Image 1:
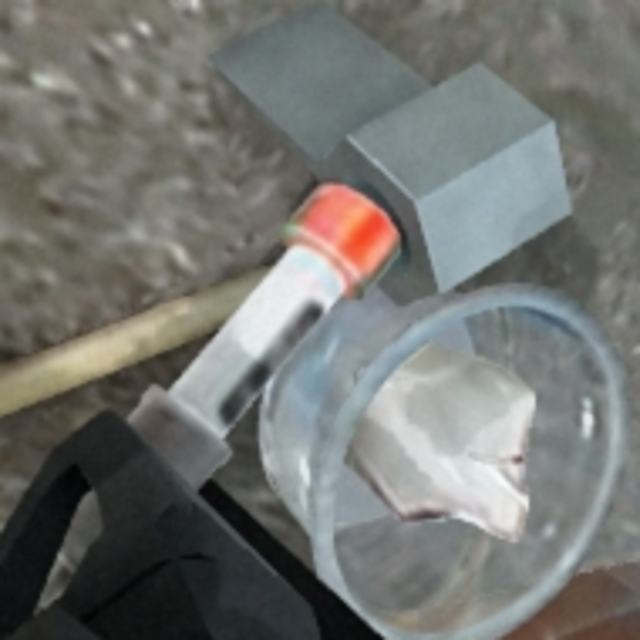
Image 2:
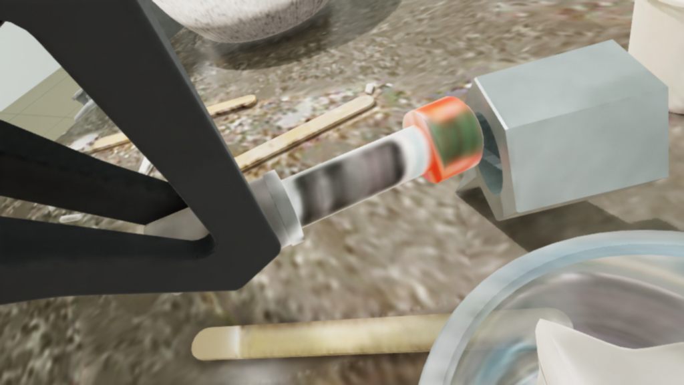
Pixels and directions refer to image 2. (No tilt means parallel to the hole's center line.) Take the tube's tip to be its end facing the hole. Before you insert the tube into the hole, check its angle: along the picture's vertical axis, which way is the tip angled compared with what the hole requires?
Up
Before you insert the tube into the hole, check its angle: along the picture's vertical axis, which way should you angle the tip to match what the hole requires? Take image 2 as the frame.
Down
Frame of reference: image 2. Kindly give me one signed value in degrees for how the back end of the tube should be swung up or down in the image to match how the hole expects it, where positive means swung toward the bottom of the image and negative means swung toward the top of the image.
-8.4°
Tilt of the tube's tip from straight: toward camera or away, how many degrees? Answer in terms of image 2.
Away, 17.1°
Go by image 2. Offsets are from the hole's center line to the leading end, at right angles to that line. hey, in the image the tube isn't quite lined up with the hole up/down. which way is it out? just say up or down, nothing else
up
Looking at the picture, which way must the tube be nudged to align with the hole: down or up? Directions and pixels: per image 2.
Down
